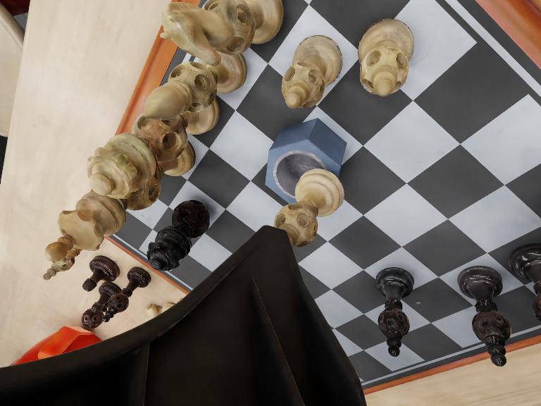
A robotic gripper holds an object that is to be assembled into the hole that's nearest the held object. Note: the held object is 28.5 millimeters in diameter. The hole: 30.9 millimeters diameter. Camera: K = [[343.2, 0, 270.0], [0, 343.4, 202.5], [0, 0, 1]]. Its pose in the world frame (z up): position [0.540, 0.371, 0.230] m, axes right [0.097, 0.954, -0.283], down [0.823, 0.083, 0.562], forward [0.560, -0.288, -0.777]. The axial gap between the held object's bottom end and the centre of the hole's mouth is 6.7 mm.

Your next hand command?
Swing the object's back end 11 degrees right and 5 degrees away from the camera, pivoting on its leading end. Move the object 14 mm left. Then push it straight in.
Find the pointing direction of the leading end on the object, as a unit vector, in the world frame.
[0.14, 0.14, -0.98]
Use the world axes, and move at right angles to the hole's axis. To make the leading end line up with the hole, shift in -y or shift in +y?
-y
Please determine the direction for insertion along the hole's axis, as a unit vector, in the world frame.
[0.00, 0.00, -1.00]
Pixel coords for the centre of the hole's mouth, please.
[300, 176]
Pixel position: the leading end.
[320, 191]
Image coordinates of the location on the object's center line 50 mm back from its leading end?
[288, 232]
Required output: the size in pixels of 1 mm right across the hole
1.6
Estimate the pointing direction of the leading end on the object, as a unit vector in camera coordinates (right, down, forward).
[0.43, -0.42, 0.80]
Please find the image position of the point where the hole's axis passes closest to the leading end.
[298, 182]
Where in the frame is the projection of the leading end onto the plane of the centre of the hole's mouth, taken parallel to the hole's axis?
[322, 185]
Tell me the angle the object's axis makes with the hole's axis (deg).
12 degrees
